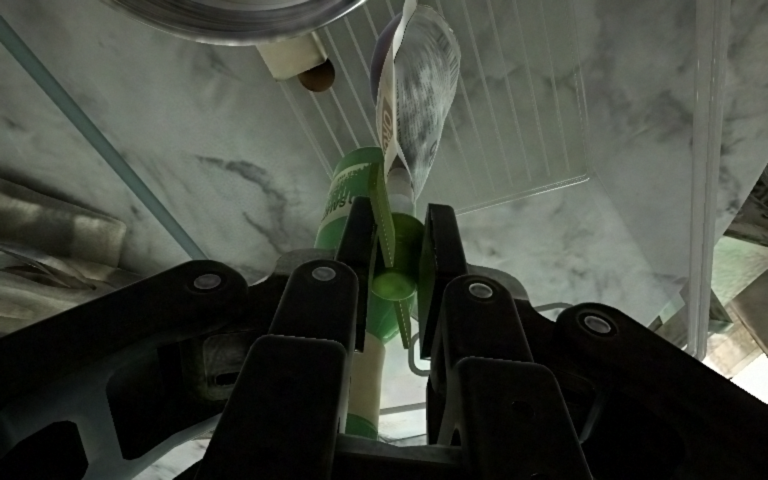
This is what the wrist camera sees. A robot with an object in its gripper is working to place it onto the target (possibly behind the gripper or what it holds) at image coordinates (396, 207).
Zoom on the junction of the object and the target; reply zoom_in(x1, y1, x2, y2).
zoom_in(340, 200, 480, 340)
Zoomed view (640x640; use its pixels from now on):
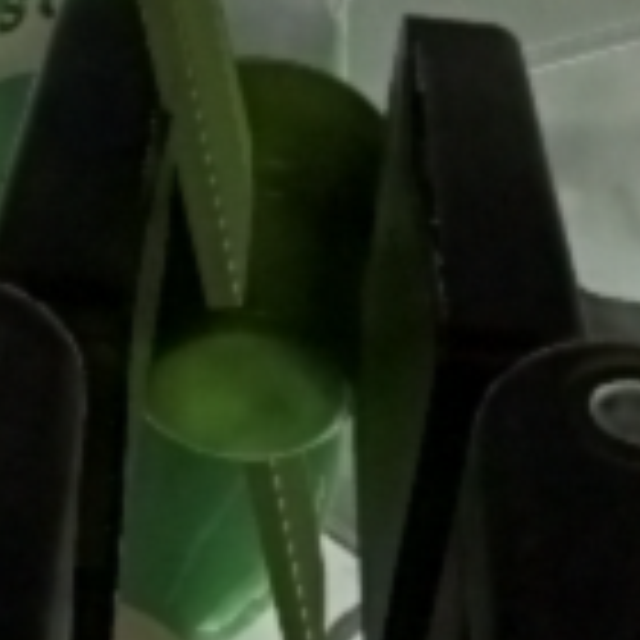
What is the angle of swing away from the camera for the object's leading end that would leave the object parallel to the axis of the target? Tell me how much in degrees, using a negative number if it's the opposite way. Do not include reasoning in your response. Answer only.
5
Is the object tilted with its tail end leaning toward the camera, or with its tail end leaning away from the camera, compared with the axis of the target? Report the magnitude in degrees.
5° away
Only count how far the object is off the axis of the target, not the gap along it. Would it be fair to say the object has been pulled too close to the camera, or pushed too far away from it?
pushed
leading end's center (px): [258, 140]
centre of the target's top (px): [258, 34]
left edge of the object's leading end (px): [122, 131]
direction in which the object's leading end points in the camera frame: [0.07, -0.71, 0.70]
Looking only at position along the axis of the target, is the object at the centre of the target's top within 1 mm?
no
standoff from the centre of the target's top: 7.9 mm
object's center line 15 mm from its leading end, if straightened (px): [249, 306]
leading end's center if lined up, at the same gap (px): [254, 109]
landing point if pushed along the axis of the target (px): [263, 64]
